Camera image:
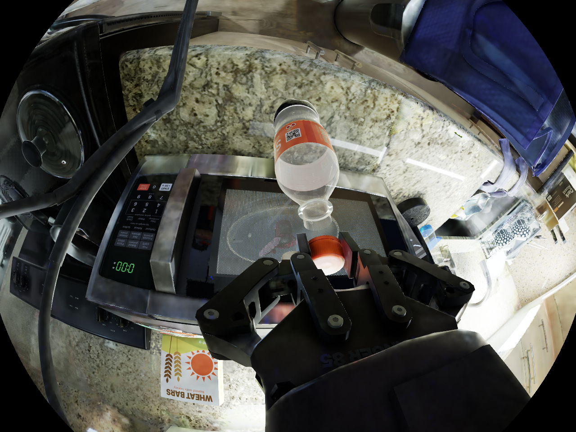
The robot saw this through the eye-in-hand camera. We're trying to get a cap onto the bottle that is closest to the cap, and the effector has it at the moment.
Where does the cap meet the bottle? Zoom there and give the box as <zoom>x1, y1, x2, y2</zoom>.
<zoom>260, 150, 380, 270</zoom>
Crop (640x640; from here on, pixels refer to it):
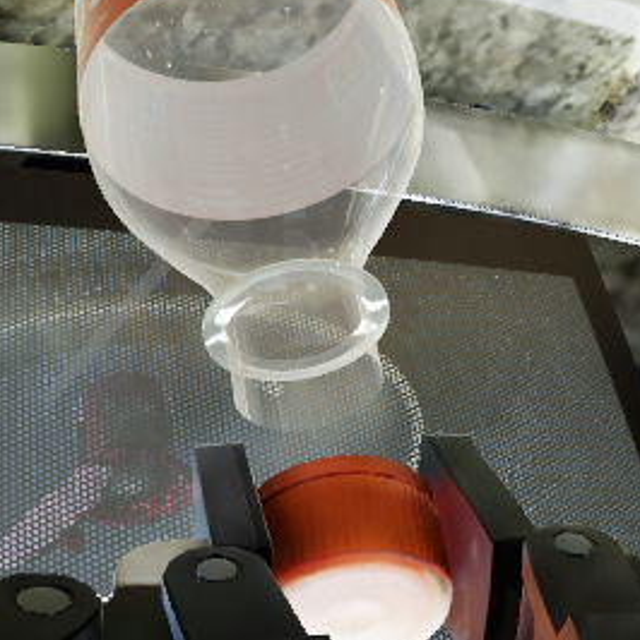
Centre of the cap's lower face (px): (336, 523)
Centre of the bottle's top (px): (297, 328)
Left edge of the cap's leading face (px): (237, 540)
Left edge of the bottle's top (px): (204, 346)
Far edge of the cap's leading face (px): (346, 580)
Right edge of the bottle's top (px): (390, 309)
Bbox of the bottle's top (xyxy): [202, 266, 389, 382]
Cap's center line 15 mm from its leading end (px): (350, 607)
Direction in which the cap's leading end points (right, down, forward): [-0.01, -0.67, 0.74]
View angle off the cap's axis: 52 degrees
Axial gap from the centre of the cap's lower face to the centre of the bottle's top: 43.1 mm
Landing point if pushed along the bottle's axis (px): (293, 295)
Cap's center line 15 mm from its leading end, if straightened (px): (353, 616)
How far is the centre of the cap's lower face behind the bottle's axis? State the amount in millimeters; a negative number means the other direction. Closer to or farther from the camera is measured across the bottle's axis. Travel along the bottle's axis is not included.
-9.3
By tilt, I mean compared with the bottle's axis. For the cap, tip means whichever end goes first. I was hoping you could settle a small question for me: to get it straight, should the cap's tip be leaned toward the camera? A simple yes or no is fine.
Yes
